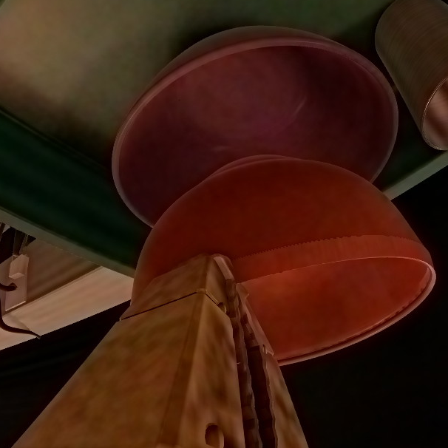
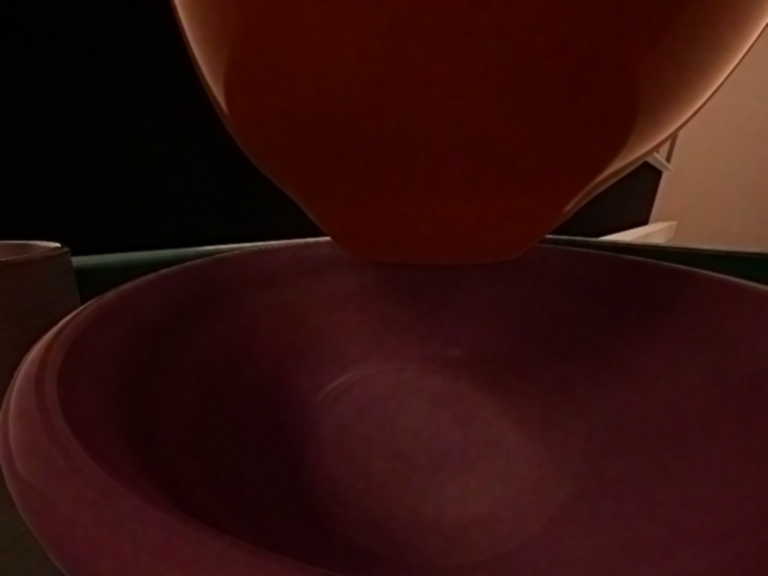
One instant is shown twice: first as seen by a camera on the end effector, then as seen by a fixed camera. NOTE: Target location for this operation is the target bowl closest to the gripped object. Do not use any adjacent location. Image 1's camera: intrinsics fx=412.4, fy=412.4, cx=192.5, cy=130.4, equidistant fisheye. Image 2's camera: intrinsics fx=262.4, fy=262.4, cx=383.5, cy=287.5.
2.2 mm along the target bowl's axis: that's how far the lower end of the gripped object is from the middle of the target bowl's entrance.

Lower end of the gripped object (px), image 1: (255, 192)
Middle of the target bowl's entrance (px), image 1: (262, 168)
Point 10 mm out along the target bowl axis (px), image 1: (266, 182)
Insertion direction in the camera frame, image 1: [-0.09, -0.68, 0.73]
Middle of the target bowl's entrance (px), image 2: (427, 263)
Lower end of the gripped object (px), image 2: (427, 248)
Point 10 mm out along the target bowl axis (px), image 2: (428, 231)
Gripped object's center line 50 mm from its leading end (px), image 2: (433, 93)
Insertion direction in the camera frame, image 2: [0.00, 0.96, 0.29]
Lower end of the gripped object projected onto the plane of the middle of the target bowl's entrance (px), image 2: (426, 254)
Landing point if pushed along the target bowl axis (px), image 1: (254, 189)
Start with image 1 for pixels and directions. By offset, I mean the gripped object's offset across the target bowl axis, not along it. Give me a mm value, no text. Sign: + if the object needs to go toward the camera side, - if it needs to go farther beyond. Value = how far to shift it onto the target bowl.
16
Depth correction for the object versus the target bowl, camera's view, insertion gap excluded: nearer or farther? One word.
nearer
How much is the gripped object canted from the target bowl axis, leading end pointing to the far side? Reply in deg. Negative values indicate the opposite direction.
-1
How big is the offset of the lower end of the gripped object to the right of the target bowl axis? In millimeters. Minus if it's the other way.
-7
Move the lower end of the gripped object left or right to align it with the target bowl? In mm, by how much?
Right, 7 mm
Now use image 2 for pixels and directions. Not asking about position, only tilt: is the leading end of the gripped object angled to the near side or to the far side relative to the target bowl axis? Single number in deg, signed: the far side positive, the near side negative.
-1
